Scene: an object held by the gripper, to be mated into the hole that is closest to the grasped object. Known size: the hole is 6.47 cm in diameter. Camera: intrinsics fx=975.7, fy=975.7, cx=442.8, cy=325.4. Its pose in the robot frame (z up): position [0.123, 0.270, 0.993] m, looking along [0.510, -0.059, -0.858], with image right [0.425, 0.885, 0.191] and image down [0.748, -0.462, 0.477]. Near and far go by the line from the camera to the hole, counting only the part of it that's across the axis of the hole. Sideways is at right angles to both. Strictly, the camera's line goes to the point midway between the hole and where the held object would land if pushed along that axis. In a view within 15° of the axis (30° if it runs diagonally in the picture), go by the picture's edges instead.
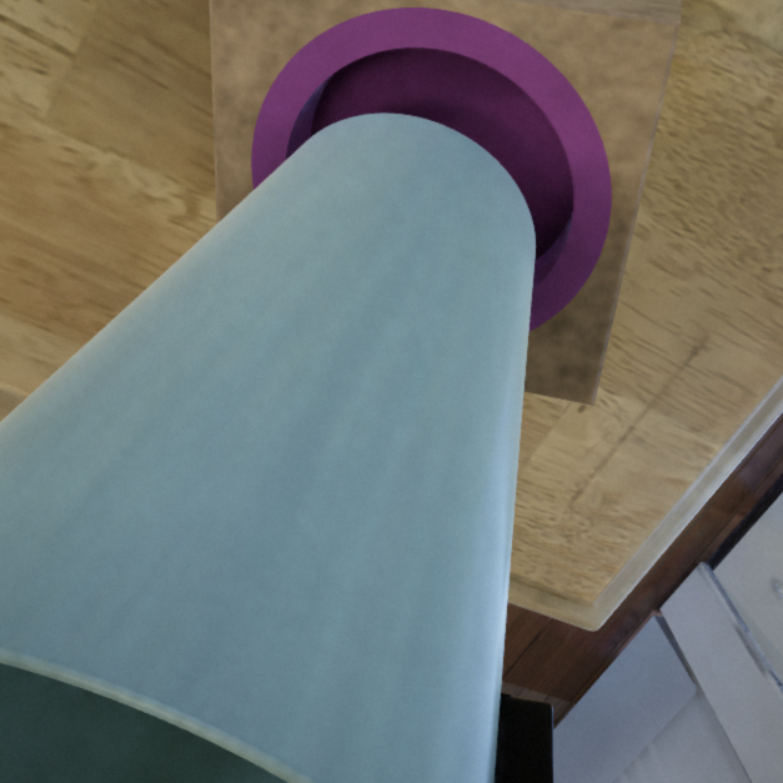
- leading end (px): (407, 228)
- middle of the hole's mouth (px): (425, 195)
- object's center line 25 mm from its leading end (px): (372, 301)
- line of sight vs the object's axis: 39°
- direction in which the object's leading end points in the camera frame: [0.25, -0.64, 0.73]
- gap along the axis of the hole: 1.02 cm
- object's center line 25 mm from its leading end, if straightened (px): (376, 284)
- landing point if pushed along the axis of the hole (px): (418, 208)
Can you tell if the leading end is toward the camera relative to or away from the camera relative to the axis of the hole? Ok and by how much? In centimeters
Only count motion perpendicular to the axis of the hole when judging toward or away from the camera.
0.38 cm away
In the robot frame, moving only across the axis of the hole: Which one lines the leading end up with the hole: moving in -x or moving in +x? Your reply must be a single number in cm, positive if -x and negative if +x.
0.24
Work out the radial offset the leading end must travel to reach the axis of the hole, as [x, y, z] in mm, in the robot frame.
[-2.4, 2.8, 0.8]
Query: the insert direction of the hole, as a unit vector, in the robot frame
[0.13, 0.37, -0.92]
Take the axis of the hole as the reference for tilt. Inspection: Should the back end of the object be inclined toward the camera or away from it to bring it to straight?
The back end should be inclined 9° toward the camera.
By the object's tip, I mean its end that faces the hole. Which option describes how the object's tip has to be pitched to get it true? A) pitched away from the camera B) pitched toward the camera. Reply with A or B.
A
